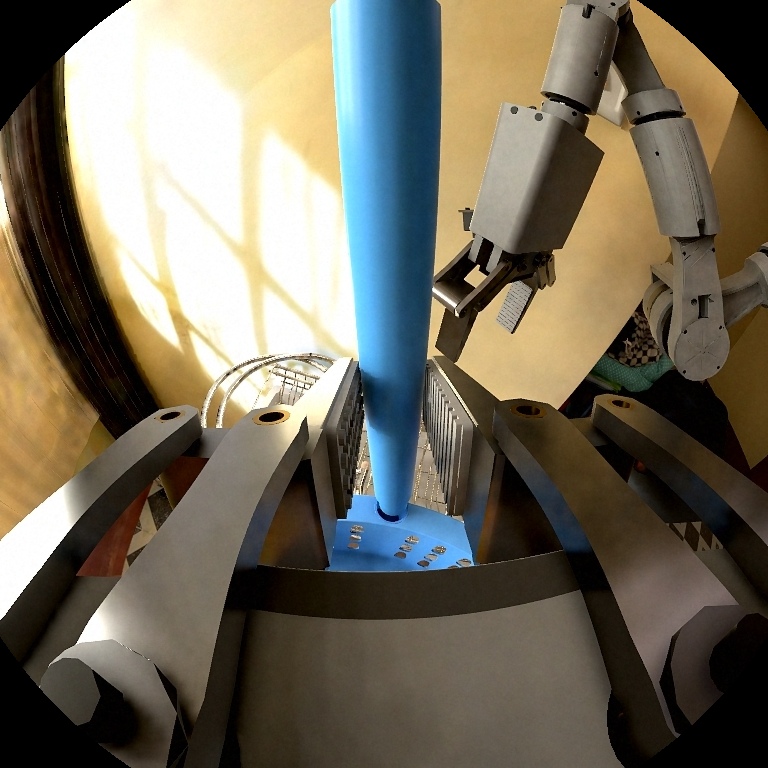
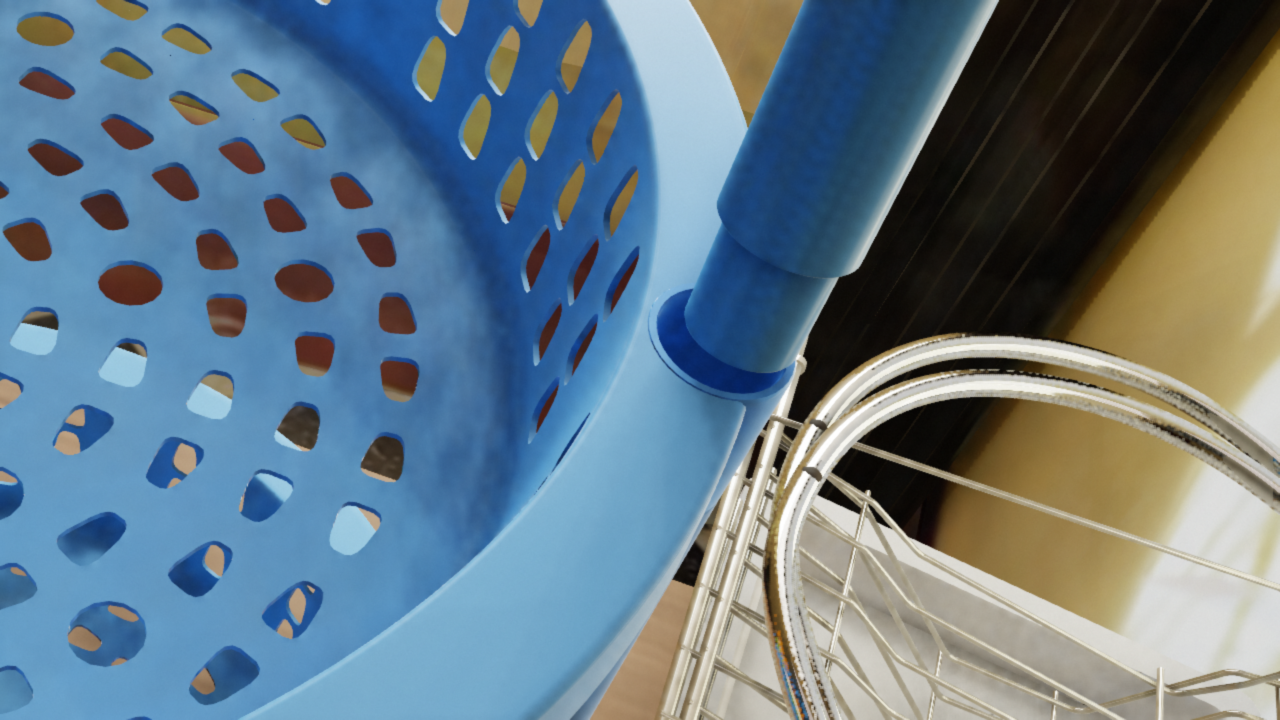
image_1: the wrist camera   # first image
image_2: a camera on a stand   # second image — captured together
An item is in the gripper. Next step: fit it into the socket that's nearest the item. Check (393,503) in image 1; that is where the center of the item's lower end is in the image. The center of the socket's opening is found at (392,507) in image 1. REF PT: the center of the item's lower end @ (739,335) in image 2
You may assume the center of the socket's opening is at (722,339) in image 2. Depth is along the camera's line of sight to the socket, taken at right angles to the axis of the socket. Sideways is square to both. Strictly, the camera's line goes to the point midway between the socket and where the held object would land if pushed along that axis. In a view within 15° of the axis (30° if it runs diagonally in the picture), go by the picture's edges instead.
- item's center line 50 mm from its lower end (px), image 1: (393,465)
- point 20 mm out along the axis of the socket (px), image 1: (398,495)
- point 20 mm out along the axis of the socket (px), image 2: (774,240)
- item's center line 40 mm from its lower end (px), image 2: (855,92)
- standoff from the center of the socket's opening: 2 mm
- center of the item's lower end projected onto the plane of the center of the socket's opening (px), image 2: (734,344)
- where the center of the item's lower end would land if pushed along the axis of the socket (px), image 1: (392,504)

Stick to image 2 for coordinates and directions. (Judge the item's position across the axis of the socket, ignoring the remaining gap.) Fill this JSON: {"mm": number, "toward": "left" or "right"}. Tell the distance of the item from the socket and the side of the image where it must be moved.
{"mm": 2, "toward": "left"}

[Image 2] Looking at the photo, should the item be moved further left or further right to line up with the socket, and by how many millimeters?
Further left, 2 mm

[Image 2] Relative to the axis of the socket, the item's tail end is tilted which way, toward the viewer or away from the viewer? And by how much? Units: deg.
away, 10.1°

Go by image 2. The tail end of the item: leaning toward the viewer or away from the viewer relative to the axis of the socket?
away

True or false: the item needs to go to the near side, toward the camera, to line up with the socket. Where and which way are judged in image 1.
True

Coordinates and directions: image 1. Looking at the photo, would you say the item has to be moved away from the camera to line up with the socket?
No
